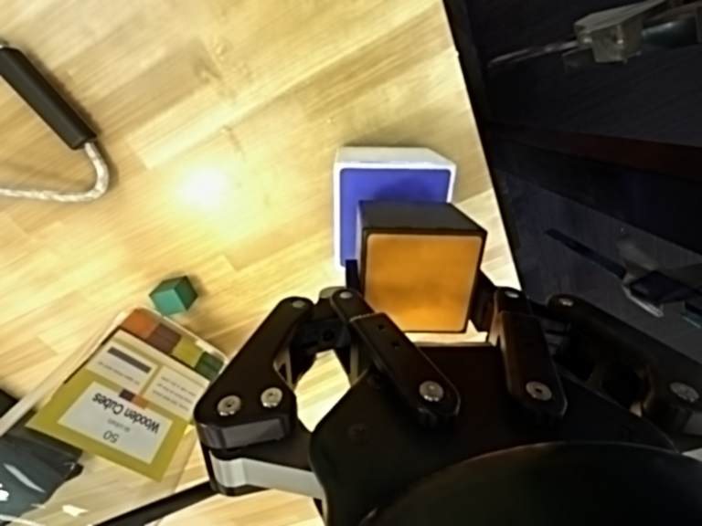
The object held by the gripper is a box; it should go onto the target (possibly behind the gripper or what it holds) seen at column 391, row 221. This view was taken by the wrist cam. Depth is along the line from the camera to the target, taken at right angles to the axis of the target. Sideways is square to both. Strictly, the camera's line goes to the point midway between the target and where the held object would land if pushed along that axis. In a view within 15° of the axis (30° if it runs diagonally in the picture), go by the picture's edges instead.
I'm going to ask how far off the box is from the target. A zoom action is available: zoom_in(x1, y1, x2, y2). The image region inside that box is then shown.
zoom_in(290, 110, 520, 340)
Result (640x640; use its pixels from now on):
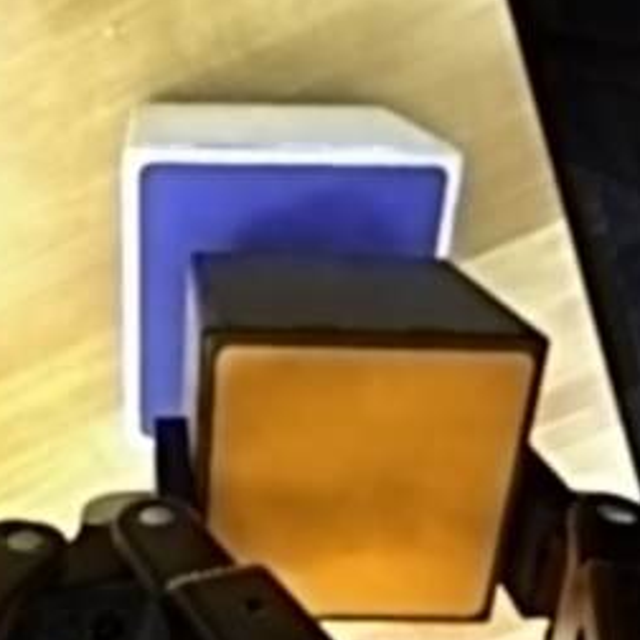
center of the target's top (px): (283, 312)
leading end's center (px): (307, 373)
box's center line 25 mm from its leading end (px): (327, 419)
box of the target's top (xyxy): [123, 146, 466, 451]
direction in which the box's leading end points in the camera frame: [-0.01, -0.41, 0.91]
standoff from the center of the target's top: 10 mm
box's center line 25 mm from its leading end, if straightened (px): (326, 425)
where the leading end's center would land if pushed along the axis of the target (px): (300, 356)

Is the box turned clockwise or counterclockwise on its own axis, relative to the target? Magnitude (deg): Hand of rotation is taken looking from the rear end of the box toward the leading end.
1° clockwise

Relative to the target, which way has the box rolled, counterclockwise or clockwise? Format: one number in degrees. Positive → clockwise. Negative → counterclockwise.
1

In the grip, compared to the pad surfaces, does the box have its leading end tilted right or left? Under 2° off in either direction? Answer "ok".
ok

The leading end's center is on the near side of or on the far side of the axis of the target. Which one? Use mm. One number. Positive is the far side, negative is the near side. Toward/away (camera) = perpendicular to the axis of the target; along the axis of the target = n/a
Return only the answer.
12

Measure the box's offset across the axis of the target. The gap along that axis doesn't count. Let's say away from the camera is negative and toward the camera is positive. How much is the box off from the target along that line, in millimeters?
-12 mm

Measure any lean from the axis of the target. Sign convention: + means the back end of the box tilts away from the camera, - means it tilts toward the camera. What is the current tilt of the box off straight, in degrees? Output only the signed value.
-3

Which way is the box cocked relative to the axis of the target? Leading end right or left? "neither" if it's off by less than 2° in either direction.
neither

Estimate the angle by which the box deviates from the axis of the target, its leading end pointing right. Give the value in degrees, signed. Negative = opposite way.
-1
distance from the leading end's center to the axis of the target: 12 mm
